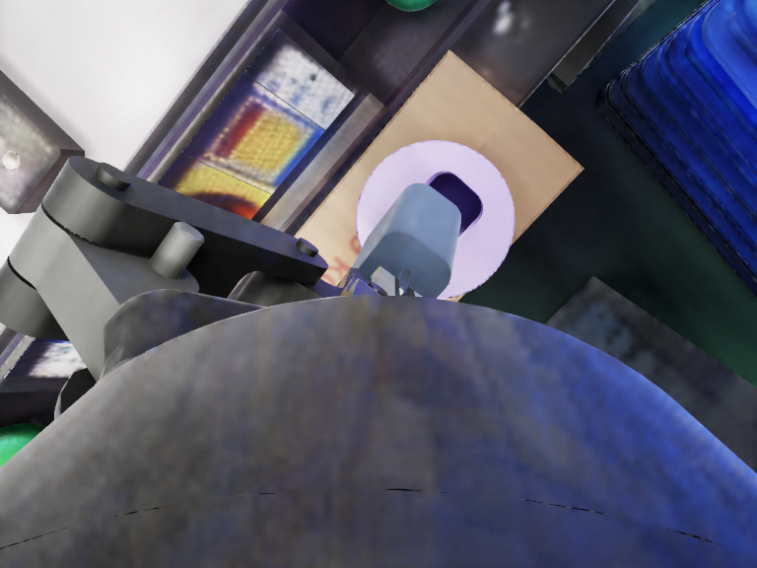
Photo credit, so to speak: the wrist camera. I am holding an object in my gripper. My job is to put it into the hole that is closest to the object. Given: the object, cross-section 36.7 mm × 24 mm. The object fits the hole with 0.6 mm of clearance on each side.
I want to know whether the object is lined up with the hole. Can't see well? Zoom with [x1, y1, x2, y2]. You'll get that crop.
[300, 70, 540, 310]
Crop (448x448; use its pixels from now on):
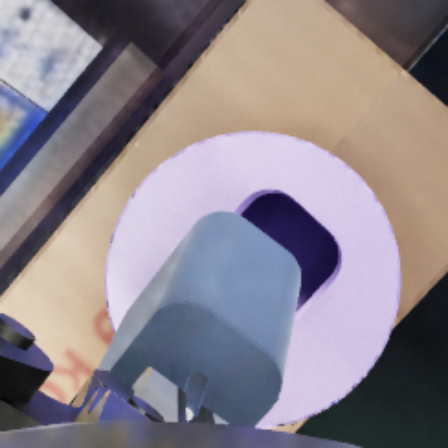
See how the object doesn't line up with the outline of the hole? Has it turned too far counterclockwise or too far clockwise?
counterclockwise
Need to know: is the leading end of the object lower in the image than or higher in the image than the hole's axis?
Lower
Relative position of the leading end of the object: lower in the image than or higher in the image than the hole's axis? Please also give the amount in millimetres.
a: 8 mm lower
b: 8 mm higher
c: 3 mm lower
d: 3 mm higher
c
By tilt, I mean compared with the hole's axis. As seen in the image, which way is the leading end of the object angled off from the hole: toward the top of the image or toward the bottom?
top
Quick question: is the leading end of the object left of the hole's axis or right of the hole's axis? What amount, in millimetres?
Left, 7 mm
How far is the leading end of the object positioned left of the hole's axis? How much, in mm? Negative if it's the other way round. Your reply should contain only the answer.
7
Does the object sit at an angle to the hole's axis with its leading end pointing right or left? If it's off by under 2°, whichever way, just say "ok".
Right
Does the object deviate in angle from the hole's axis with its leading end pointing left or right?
Right
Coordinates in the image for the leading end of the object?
(210, 302)
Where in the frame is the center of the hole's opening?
(250, 283)
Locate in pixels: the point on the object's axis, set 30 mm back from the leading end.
(187, 366)
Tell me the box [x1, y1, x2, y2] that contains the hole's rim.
[160, 190, 341, 373]
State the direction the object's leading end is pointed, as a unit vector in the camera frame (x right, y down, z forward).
[0.18, -0.45, 0.88]
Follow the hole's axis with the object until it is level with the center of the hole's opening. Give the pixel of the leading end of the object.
(217, 296)
